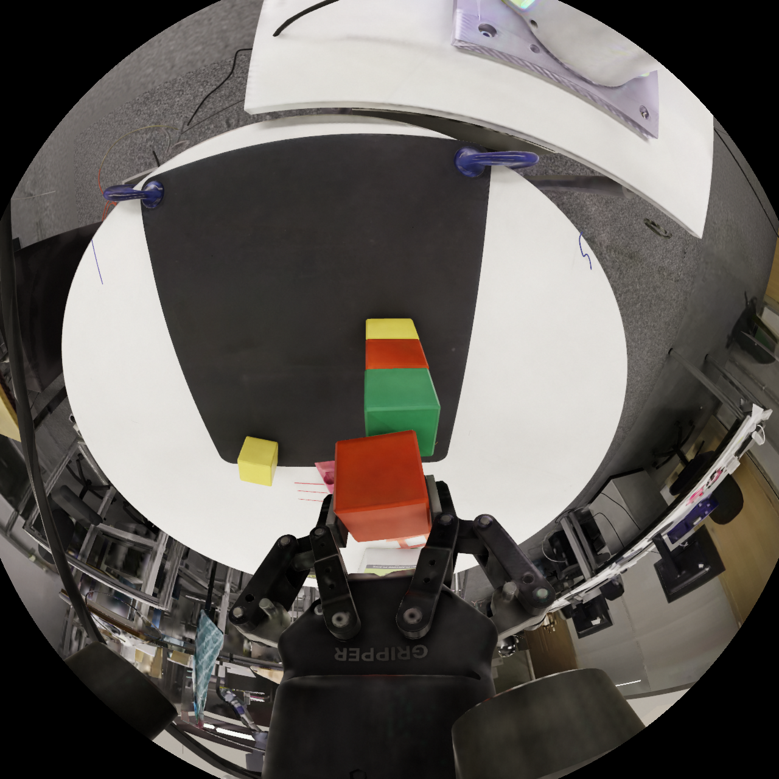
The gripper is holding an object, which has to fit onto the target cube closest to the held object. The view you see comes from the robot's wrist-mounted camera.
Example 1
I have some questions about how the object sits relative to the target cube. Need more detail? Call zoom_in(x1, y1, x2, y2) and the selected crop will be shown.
zoom_in(290, 380, 470, 560)
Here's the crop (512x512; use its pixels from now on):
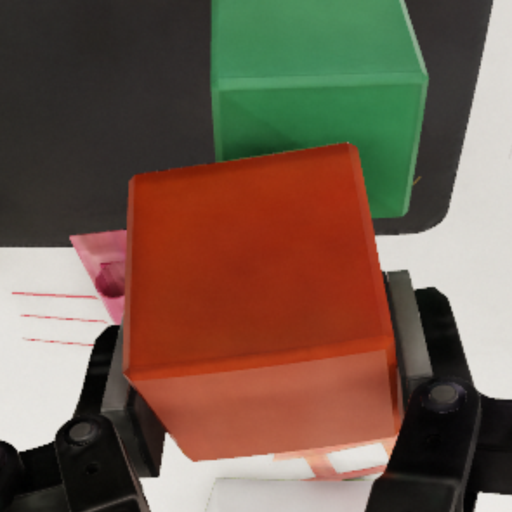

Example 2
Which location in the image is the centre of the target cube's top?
[318, 160]

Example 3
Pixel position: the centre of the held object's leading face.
[259, 219]

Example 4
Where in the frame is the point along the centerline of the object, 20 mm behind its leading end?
[265, 291]

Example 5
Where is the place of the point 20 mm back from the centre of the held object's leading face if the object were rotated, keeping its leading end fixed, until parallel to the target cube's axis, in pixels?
[264, 287]

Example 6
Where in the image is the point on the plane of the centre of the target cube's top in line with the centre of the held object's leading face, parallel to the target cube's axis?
[257, 182]

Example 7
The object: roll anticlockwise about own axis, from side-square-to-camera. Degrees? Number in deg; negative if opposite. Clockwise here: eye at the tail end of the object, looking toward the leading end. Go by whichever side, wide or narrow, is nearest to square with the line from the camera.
+7

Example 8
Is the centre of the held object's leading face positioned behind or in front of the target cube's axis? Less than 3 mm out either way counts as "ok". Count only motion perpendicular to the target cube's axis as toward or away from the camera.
behind

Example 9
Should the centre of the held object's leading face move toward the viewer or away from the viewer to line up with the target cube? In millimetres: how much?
toward, 5.6 mm

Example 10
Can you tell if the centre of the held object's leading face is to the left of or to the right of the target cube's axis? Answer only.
left

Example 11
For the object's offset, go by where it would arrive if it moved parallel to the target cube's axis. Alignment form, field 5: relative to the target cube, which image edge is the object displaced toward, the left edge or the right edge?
Left edge

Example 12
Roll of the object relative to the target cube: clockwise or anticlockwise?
anticlockwise

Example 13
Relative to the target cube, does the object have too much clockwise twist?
No.

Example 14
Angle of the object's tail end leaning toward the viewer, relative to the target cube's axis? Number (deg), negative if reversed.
-5

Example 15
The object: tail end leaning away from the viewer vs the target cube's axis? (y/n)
yes
